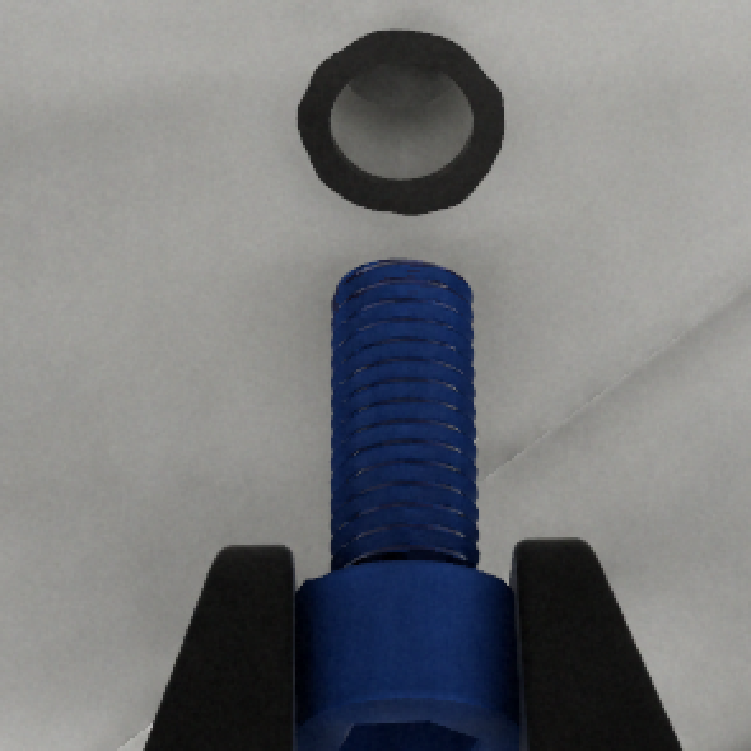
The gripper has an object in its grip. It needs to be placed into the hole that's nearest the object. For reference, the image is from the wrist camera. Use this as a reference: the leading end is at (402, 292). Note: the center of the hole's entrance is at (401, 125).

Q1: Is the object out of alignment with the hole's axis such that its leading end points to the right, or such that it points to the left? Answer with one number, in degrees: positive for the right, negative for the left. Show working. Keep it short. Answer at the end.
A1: Leading end at (402, 292)
20 mm back along its center line: (405, 606)
If it were straight, that would be at (407, 509)
The difference has a component of 3.9 px to the left
At about 19.09 px/mm, that's 3.9 / 19.09 = 0.2 mm
Its tail end leans asin(0.2 / 20) = 1° that way, so its leading end points to the right
Final answer: 1
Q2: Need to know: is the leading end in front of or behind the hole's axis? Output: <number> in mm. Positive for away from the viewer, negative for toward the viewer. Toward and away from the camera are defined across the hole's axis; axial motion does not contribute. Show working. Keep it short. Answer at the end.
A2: Leading end at (402, 292), hole at (401, 125)
Gap along the axis ≈ 14.8 mm
Pushed straight in, it lands at (398, 160)
Its miss has a component of 35.1 px away from the viewer
Scale that way ≈ 14.16 px/mm
Offset = 35.1 / 14.16 = 2.5 mm
Final answer: 2.5
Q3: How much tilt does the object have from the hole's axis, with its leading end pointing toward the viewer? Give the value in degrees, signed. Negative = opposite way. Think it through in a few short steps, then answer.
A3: Leading end at (402, 292)
20 mm back along its center line: (405, 606)
If it were straight, that would be at (407, 509)
The difference has a component of 117.0 px away from the viewer
At about 14.7 px/mm, that's 117.0 / 14.7 = 8.0 mm
Its tail end leans asin(8.0 / 20) = 24° that way, so its leading end points toward the viewer
Final answer: 24
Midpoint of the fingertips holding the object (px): (381, 575)
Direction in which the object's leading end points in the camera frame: [-0.01, -0.88, 0.47]
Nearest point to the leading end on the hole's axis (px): (404, 256)
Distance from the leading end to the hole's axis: 2.5 mm
